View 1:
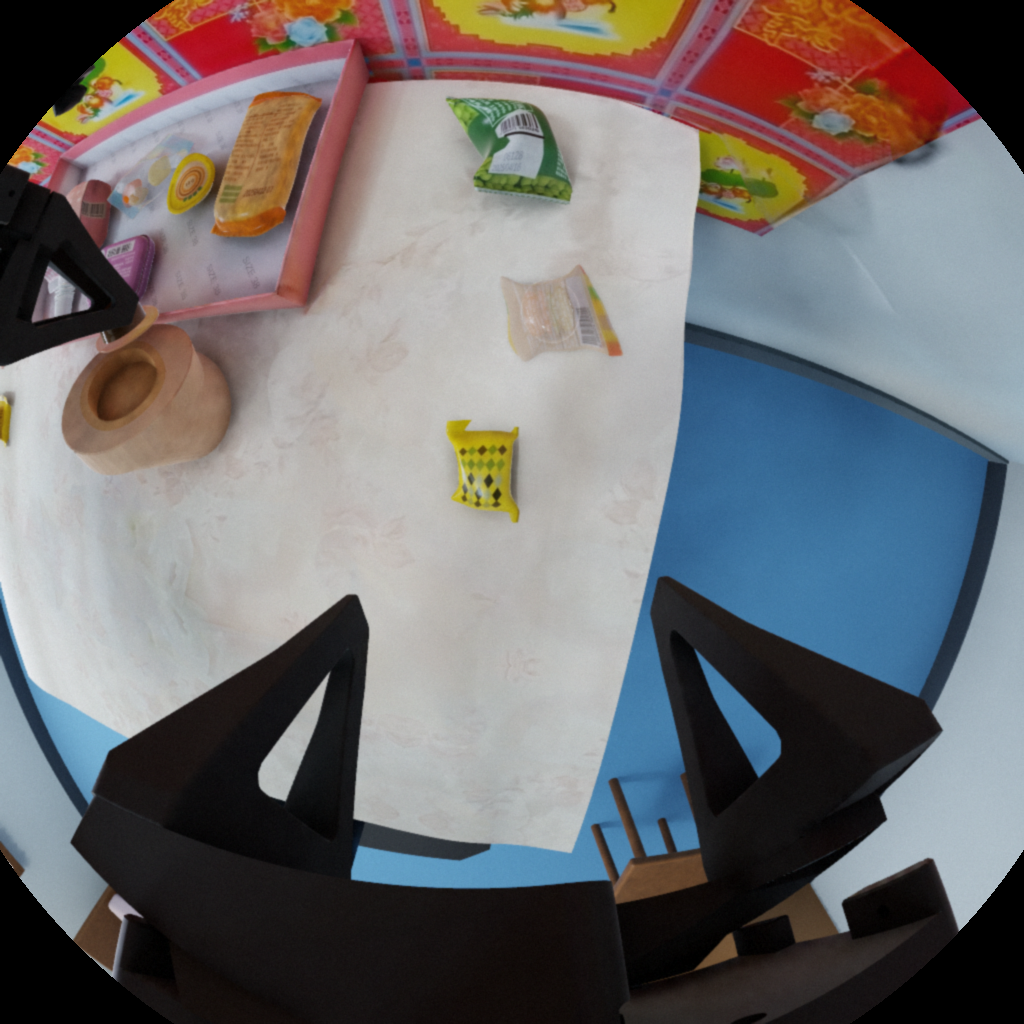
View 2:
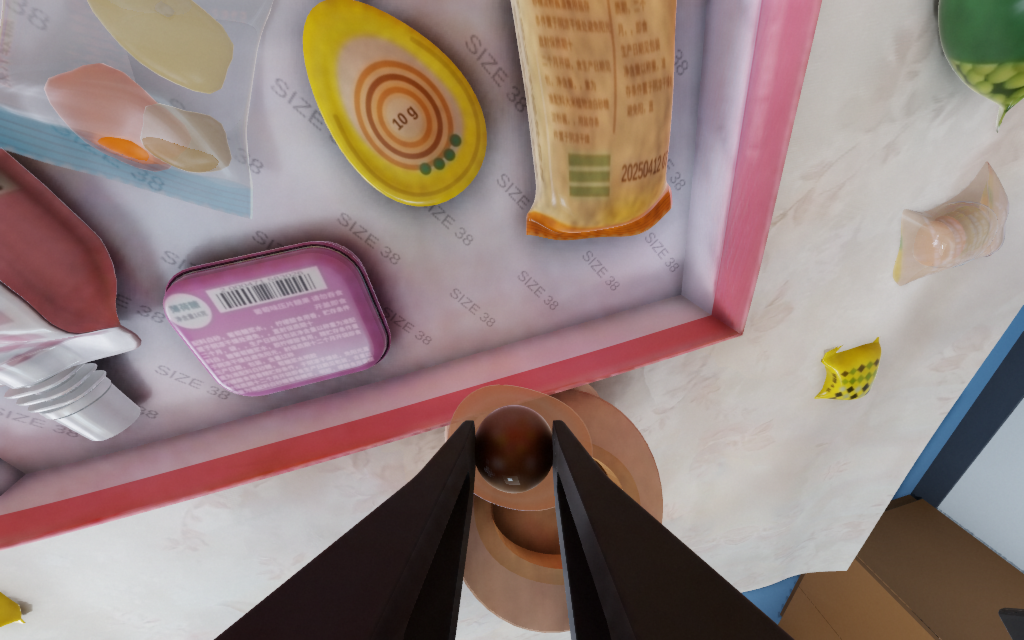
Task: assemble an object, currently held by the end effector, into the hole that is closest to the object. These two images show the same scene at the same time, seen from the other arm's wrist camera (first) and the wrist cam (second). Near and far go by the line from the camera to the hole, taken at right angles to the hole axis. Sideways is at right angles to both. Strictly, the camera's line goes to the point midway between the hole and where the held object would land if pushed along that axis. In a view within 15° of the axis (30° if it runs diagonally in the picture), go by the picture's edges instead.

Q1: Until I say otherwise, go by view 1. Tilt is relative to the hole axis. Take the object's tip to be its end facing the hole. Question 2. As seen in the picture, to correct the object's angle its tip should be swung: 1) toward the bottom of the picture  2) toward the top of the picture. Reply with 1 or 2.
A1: 2

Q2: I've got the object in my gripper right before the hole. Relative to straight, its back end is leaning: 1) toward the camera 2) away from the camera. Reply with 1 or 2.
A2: 2

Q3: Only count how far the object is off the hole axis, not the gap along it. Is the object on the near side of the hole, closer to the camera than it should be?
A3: No

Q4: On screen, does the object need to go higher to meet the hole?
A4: No

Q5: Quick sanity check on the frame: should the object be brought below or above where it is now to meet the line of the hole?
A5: Below

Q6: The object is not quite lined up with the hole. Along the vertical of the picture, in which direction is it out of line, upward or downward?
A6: Upward
